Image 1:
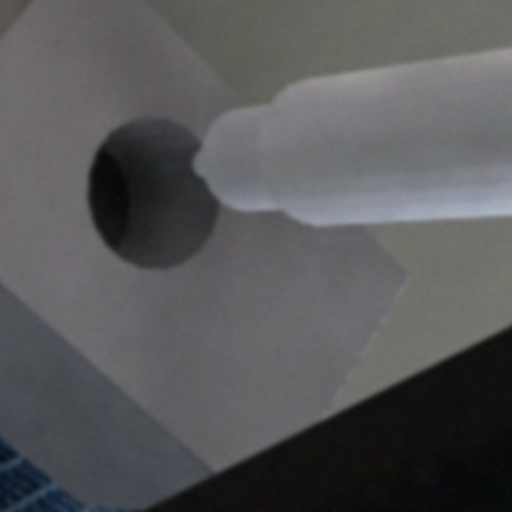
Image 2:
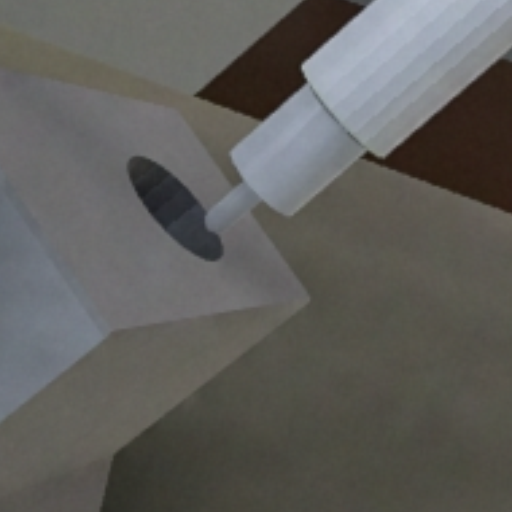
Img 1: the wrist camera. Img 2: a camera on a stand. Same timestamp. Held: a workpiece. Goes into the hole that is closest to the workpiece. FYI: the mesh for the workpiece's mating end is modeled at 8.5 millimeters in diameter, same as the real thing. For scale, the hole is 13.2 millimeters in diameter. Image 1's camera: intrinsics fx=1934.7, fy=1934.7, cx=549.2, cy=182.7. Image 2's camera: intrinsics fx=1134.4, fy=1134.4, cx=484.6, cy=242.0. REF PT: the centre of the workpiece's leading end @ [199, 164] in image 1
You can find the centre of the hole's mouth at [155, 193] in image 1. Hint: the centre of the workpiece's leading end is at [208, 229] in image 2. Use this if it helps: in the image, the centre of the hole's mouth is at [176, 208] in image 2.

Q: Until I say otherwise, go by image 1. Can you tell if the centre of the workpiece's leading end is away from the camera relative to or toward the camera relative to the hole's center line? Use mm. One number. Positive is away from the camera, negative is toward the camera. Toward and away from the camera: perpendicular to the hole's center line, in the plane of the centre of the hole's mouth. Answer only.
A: 4

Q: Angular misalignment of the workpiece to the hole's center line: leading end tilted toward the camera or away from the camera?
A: away

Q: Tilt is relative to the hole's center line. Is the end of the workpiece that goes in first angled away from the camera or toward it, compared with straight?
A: away
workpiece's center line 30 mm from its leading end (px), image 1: [410, 142]
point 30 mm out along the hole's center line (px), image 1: [372, 165]
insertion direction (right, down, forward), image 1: [-0.69, 0.07, 0.72]
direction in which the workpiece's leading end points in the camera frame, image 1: [-0.67, 0.05, 0.75]
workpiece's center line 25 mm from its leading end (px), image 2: [398, 63]
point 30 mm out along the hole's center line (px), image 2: [408, 20]
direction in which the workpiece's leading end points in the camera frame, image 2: [-0.76, 0.63, 0.14]
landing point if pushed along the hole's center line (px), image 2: [194, 240]
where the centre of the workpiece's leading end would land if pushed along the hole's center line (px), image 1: [188, 166]

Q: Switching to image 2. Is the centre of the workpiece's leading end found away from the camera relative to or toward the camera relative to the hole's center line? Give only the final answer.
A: toward

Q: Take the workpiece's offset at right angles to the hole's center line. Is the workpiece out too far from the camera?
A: No
